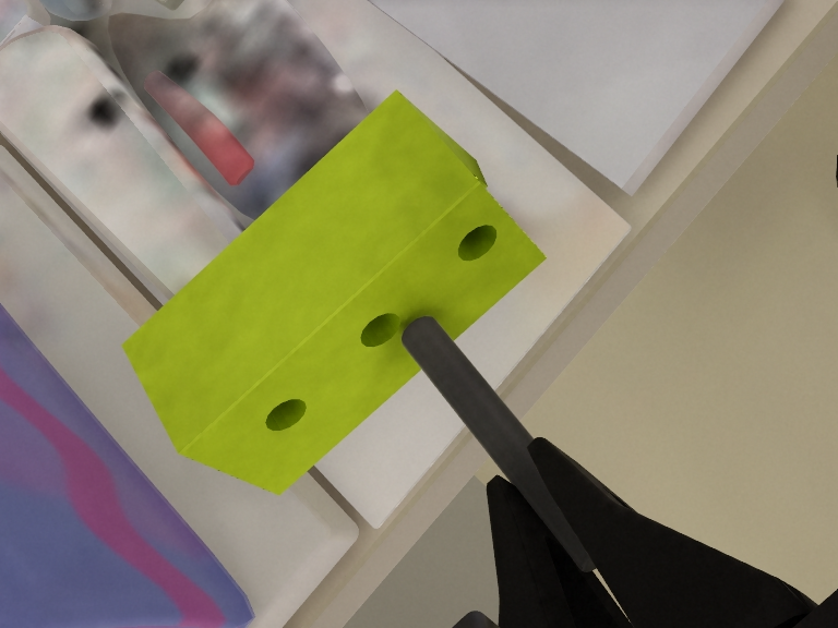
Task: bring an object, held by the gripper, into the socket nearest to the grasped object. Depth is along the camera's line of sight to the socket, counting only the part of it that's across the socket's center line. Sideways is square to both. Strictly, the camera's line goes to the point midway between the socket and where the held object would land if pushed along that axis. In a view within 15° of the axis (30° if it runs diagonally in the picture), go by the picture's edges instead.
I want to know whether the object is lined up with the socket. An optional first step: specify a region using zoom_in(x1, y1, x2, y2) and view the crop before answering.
zoom_in(330, 240, 550, 460)
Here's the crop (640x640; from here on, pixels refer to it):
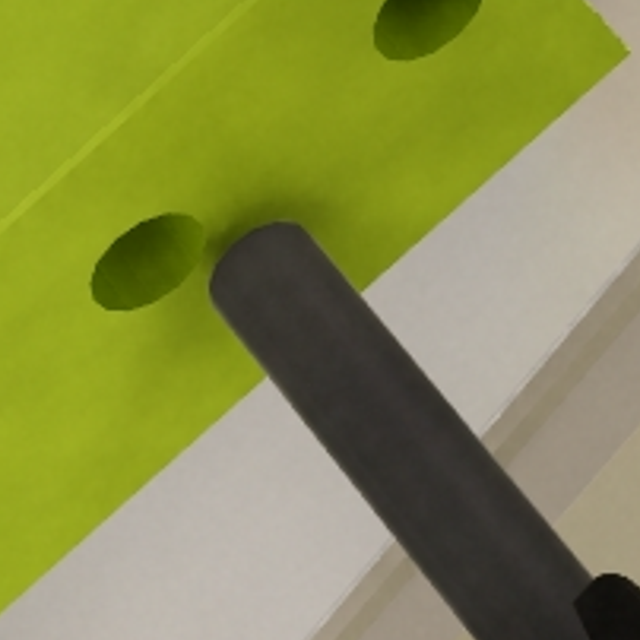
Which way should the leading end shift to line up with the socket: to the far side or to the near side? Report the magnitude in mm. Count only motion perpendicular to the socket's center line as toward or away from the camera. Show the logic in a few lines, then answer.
Leading end at x=254, y=261, socket at x=148, y=262
Gap along the axis ≈ 2.9 mm
Pushed straight in, it lands at x=235, y=236
Its miss has a component of 30.6 px to the far side
Scale that way ≈ 7.55 px/mm
Offset = 30.6 / 7.55 = 4.1 mm
Answer: near side, 4.1 mm
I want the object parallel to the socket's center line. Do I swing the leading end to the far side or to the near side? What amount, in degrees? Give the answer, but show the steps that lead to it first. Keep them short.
If it were straight, the object would be seen about 56° from end-on
It's seen about 58° from end-on
Its tail end leans 58 - 56 = 2° to the far side, so its leading end points to the near side
Answer: far side, 2°
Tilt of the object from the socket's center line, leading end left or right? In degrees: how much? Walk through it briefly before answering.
Leading end at x=254, y=261
30 mm back along its center line: x=480, y=541
If it were straight, that would be at x=468, y=545
The difference has a component of 12.0 px right
At about 14.23 px/mm, that's 12.0 / 14.23 = 0.8 mm
Its tail end leans asin(0.8 / 30) = 2° that way, so its leading end points left
Answer: left, 2°
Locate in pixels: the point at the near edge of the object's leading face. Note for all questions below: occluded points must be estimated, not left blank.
x=235, y=234
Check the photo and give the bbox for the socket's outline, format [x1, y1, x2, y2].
[90, 213, 204, 310]
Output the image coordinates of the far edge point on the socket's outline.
x=171, y=292
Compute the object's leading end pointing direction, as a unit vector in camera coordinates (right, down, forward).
[-0.53, -0.65, 0.54]
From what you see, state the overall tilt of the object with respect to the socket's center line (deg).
2°
